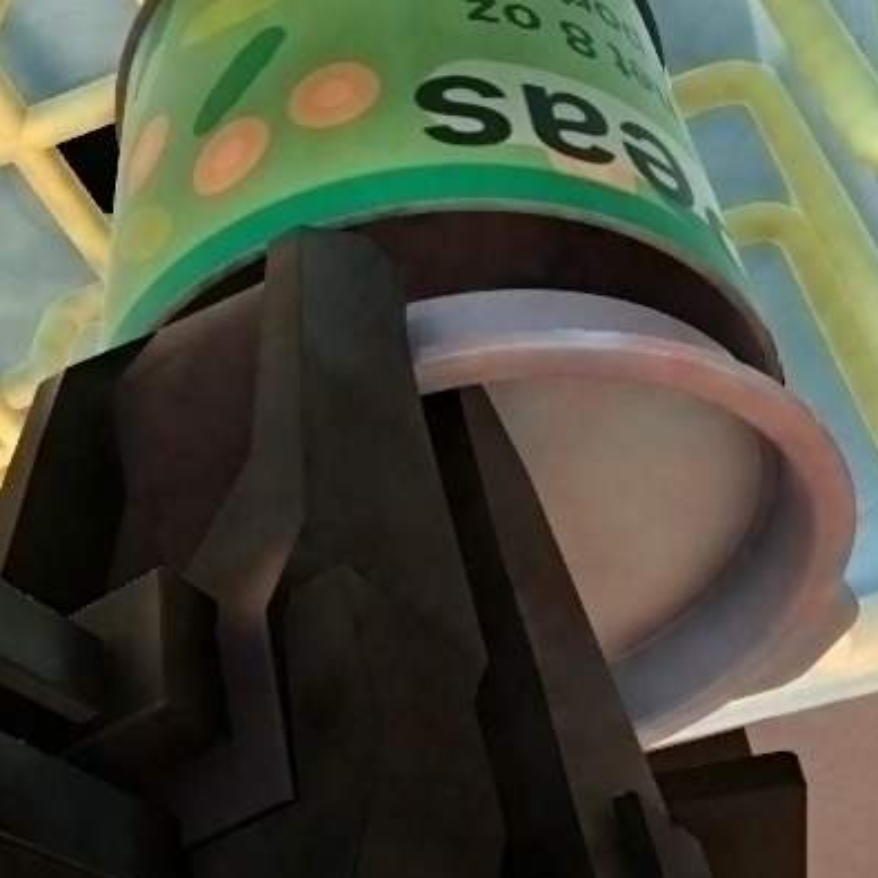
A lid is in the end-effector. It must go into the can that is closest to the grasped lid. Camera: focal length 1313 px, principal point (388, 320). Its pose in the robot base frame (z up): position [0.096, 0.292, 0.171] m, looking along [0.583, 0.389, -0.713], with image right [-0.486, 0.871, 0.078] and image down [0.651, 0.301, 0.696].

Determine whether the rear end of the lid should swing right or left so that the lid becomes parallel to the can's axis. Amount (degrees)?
left, 4°

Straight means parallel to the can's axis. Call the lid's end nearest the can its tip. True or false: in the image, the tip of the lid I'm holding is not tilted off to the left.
False

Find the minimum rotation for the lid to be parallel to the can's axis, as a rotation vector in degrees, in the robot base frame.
[3, 3, 0]

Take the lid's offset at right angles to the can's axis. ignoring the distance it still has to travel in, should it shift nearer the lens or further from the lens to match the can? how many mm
nearer the lens, 4 mm

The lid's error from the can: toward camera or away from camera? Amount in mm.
Away from camera, 4 mm.

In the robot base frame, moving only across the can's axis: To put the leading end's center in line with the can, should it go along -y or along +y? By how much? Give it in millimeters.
-y, 4 mm

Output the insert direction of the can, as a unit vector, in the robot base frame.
[0.00, 0.00, -1.00]

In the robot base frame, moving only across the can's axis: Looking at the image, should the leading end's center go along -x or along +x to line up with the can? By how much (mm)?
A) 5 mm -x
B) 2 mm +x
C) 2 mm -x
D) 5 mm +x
C

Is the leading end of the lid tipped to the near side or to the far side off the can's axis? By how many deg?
far side, 1°

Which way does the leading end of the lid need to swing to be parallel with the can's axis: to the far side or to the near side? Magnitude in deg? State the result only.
near side, 1°

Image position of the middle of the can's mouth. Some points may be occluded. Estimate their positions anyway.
(439, 467)

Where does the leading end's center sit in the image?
(464, 524)

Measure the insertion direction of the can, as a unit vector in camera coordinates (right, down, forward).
[-0.08, -0.70, 0.71]

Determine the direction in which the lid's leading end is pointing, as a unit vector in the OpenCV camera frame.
[-0.15, -0.68, 0.72]

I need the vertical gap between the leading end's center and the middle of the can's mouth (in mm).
4 mm

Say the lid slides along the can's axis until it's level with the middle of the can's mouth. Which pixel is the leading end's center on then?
(459, 492)
